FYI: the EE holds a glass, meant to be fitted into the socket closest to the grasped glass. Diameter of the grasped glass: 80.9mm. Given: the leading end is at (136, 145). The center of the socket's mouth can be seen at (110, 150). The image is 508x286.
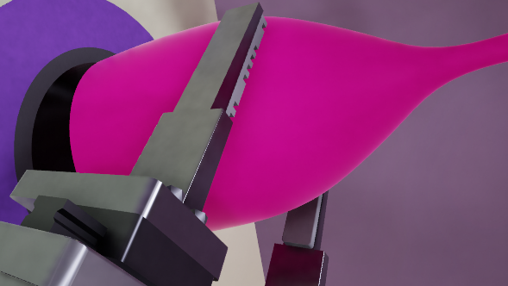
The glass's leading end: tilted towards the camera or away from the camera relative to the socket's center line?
towards
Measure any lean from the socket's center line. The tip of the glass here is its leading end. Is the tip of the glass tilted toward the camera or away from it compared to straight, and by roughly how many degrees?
Toward the camera, 5°
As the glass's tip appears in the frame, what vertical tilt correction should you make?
Tip tilted up
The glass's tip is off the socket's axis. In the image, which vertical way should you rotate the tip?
Up
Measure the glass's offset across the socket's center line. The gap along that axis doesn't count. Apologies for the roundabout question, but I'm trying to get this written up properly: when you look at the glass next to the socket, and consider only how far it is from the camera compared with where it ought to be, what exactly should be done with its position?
Move it closer to the camera
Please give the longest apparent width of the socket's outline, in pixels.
183 px
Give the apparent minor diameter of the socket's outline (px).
132 px
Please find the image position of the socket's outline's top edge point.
(99, 62)
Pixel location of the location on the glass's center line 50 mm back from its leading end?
(239, 118)
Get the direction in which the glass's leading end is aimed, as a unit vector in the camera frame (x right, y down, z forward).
[-0.84, 0.27, 0.47]
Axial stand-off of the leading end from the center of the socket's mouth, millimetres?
15 mm
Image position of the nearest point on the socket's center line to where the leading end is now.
(135, 146)
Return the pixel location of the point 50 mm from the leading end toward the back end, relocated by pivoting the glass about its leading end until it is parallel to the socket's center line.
(238, 130)
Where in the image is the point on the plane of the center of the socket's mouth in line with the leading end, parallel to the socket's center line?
(111, 149)
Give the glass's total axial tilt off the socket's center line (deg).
7°
